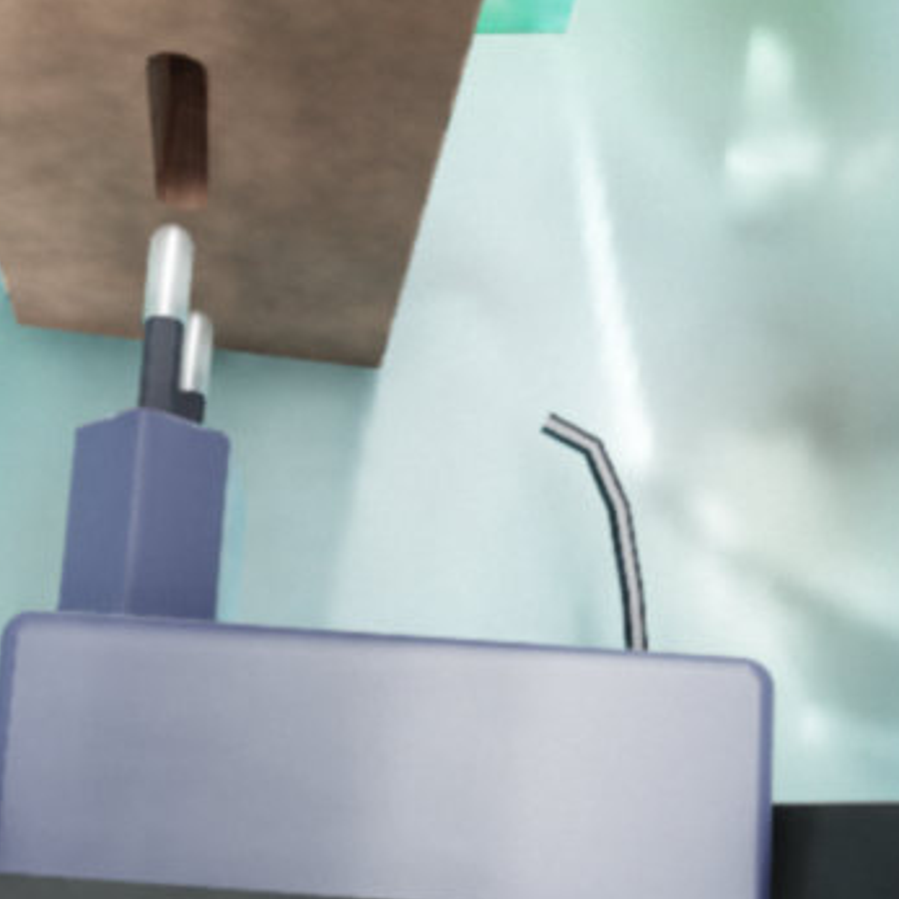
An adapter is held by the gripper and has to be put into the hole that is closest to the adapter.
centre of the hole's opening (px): (179, 138)
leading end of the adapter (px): (185, 273)
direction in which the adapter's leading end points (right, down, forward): [0.07, -0.99, 0.12]
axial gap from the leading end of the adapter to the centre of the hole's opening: 12 mm
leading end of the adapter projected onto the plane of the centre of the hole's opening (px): (199, 167)

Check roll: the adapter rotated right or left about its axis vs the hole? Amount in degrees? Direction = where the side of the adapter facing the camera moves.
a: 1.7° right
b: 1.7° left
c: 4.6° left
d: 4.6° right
c

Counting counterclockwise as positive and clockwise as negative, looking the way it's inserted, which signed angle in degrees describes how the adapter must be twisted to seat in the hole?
-4.6°

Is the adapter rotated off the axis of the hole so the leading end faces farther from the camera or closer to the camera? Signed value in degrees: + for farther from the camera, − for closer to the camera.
-4.9

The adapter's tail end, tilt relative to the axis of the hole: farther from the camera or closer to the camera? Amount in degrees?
farther, 4.9°

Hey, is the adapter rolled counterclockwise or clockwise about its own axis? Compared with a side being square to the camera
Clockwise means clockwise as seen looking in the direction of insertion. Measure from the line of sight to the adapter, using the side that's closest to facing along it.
counterclockwise

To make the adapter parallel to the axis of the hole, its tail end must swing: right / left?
left

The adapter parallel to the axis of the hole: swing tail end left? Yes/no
yes

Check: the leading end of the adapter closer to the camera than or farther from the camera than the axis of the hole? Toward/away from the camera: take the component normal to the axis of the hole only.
farther

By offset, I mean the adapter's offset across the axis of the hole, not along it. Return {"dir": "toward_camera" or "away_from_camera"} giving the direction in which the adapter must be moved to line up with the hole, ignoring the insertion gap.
{"dir": "toward_camera"}
